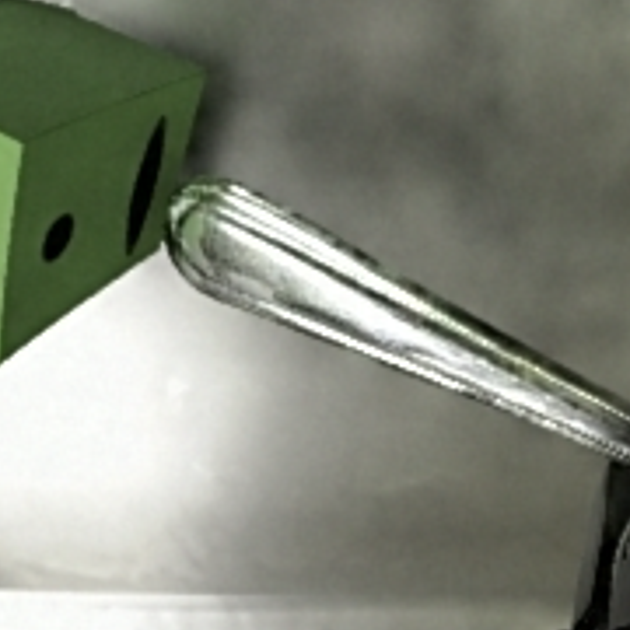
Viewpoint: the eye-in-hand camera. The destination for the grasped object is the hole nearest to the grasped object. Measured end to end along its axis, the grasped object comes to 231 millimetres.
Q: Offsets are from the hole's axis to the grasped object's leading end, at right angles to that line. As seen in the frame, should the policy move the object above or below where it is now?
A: Above

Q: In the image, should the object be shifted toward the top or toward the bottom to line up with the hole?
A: Toward the top
